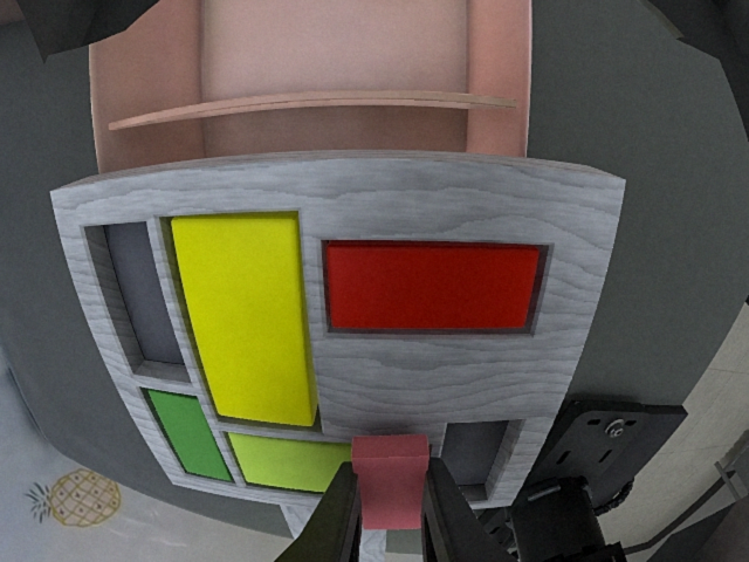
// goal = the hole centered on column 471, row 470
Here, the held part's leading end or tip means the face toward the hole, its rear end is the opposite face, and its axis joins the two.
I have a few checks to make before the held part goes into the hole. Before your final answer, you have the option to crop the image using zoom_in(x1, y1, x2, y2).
zoom_in(100, 132, 530, 562)
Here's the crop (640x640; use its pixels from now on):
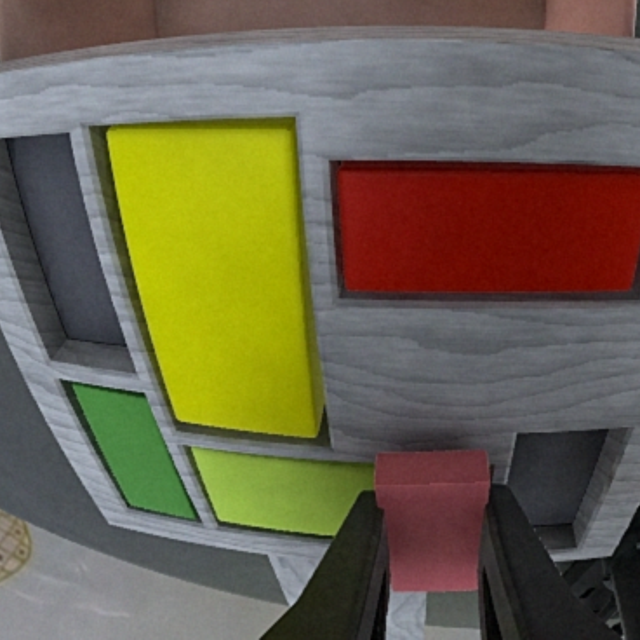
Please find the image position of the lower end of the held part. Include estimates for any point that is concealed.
(433, 516)
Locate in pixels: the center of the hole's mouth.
(552, 503)
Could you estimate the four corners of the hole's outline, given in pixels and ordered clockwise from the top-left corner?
(515, 434), (632, 427), (578, 551), (488, 556)
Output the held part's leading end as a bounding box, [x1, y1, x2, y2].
[375, 446, 486, 564]
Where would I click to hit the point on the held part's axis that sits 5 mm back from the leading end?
(433, 536)
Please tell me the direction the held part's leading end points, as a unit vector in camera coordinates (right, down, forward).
[0.02, -0.44, 0.90]
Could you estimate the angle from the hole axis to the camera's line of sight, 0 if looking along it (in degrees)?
57.6
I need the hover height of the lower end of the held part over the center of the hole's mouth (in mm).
3.2
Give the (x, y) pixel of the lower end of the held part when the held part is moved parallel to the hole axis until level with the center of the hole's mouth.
(433, 503)
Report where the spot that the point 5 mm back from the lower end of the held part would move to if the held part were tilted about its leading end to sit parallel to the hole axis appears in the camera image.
(433, 536)
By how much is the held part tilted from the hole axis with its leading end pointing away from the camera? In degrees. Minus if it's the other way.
+0.3
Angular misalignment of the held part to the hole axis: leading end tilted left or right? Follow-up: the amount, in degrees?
0.9 degrees left
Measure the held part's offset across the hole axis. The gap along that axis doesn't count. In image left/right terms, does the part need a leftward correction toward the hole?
No
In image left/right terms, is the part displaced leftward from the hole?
Yes
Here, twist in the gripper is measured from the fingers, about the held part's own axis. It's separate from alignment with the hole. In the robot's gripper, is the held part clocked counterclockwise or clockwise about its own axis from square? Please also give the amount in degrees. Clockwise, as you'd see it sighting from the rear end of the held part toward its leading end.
1.3 degrees counterclockwise
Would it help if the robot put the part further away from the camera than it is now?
Yes
